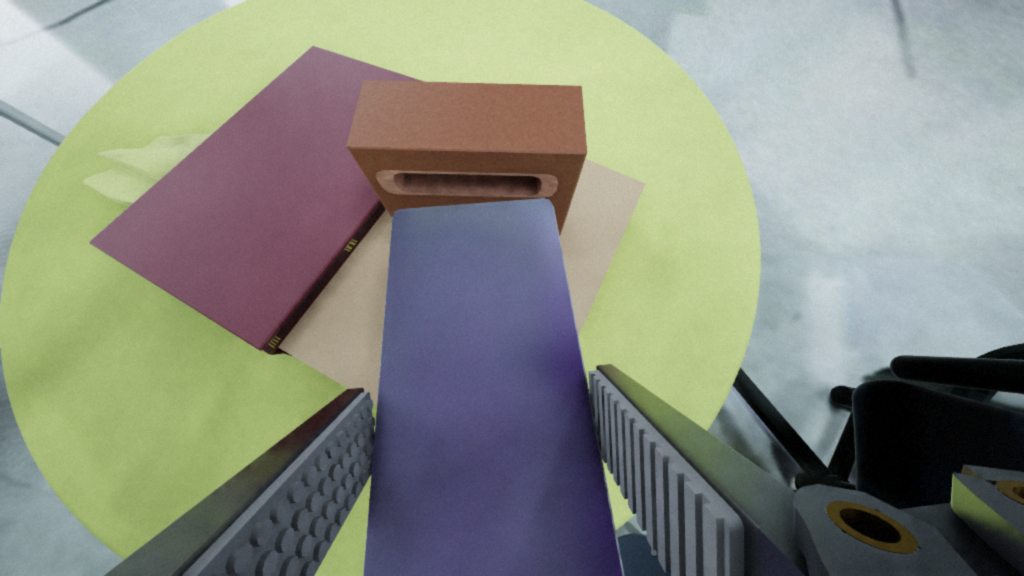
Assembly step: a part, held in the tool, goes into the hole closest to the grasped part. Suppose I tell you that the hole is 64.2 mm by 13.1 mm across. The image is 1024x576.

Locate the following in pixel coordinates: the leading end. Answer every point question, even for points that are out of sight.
(474, 209)
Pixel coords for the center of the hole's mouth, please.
(468, 184)
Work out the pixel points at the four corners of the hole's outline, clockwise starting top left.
(389, 172), (542, 176), (539, 195), (399, 192)
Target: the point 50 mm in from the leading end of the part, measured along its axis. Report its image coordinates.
(481, 328)
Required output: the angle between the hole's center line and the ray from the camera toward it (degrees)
52°
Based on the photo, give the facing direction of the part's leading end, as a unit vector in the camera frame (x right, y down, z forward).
[-0.10, -0.90, 0.42]
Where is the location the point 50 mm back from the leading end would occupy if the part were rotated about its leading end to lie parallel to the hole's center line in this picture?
(465, 332)
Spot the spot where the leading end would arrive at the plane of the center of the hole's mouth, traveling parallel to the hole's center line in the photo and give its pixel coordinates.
(476, 175)
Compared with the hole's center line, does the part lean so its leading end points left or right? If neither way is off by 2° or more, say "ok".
left
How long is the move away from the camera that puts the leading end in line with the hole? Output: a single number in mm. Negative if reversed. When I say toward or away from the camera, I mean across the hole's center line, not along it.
7
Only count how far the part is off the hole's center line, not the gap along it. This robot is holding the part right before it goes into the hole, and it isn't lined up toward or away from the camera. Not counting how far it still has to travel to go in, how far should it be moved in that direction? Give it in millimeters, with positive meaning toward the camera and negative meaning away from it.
-7 mm
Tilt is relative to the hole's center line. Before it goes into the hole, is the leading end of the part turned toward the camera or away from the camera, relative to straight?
away
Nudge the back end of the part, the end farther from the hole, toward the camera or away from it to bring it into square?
Away from it
